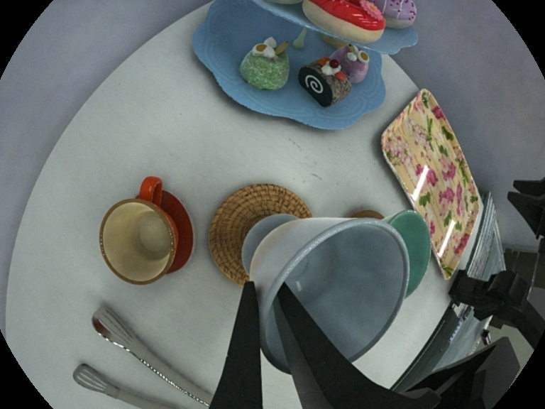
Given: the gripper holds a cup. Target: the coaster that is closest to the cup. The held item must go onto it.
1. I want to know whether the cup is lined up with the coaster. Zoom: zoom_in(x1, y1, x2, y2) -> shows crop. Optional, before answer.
zoom_in(150, 130, 400, 380)
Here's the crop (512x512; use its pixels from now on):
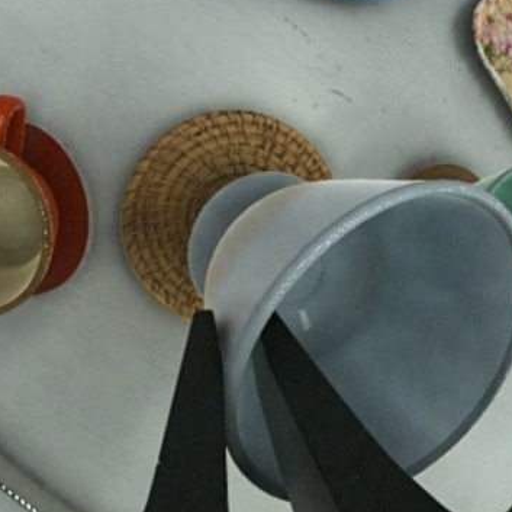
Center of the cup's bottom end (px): [267, 250]
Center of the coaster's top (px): [236, 224]
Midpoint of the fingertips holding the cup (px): [225, 318]
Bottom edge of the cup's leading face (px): [263, 321]
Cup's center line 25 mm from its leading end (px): [290, 271]
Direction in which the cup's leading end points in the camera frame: [-0.31, -0.08, 0.95]
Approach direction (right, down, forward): [-0.22, 0.02, 0.98]
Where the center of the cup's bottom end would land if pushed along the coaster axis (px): [250, 237]
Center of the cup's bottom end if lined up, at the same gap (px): [251, 236]
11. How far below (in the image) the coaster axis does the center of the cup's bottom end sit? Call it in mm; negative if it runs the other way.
6.5
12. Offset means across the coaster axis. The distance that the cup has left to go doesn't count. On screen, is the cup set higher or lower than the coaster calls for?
lower
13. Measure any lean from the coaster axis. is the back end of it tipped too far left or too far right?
right
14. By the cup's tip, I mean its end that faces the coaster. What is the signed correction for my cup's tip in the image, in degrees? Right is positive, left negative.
5°
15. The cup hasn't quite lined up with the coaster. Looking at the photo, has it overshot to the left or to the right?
It has overshot to the right.
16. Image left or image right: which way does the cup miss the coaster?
Image right
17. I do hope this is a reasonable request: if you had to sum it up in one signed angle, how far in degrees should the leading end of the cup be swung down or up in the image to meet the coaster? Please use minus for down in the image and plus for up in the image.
-6°
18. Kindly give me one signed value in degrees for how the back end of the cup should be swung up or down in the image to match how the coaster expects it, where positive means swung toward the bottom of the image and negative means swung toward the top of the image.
-6°
